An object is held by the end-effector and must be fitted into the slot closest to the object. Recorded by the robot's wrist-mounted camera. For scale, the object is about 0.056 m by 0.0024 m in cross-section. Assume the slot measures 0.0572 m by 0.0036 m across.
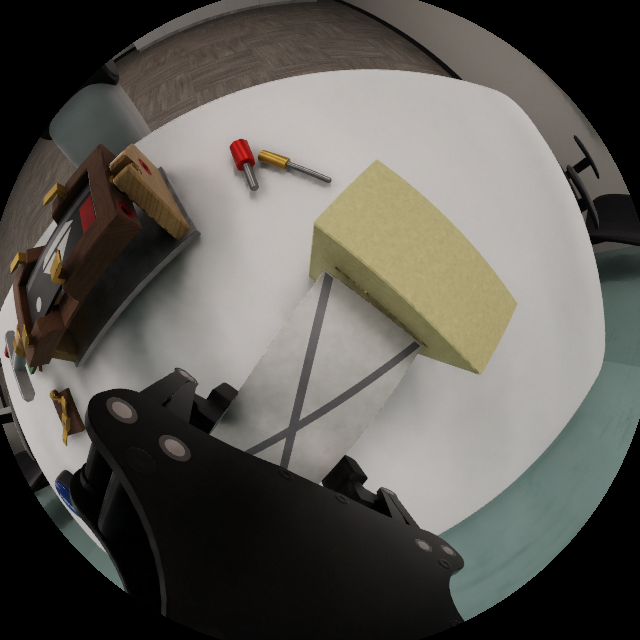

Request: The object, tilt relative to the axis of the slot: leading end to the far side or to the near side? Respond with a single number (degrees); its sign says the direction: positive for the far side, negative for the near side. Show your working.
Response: If it were straight, the object would be seen about 78° from end-on
It's seen about 75° from end-on
Its back end leans 78 - 75 = 3° to the near side, so its leading end points to the far side
=> +3
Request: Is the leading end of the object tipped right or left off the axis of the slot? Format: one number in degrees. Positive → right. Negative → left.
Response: -4
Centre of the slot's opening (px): (386, 309)
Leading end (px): (377, 309)
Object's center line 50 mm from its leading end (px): (309, 405)
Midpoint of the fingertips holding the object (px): (281, 441)
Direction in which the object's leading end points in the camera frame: [0.58, -0.81, 0.08]
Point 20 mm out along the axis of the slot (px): (357, 346)
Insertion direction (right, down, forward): [0.63, -0.78, 0.03]
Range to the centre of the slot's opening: 10.1 cm
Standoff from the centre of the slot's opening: 2.2 mm
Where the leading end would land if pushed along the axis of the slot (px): (380, 305)
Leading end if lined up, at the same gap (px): (383, 313)
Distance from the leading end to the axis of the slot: 3.3 mm
